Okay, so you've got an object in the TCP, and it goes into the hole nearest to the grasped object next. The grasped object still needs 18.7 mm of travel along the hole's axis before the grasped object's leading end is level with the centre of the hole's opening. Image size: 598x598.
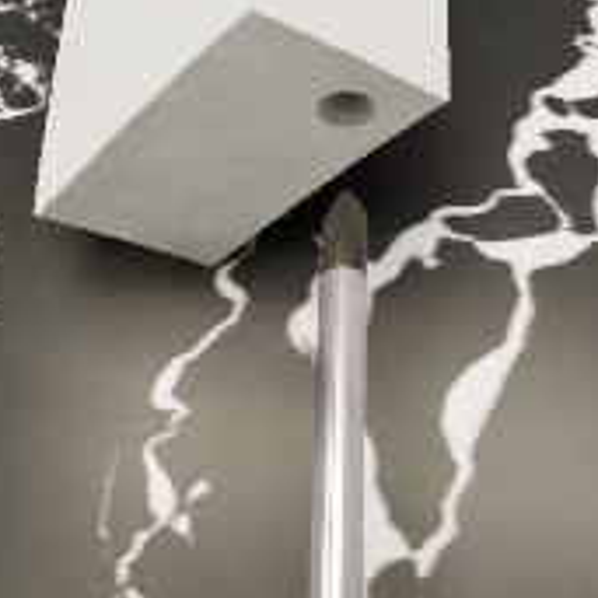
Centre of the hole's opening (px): (346, 109)
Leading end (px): (345, 192)
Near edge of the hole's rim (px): (347, 91)
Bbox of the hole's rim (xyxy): [315, 91, 377, 126]
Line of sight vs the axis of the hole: 48°
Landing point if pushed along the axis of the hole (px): (347, 98)
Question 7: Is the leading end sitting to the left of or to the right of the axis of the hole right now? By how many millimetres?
0.1 mm right
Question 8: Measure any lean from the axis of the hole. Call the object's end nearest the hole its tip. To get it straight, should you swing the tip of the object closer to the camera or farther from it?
closer
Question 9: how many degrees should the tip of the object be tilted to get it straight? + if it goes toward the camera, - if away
+3°
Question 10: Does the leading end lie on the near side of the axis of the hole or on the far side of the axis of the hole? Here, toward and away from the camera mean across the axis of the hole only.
Near side
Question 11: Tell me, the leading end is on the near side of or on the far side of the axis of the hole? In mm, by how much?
2.6 mm to the near side
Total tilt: 3°
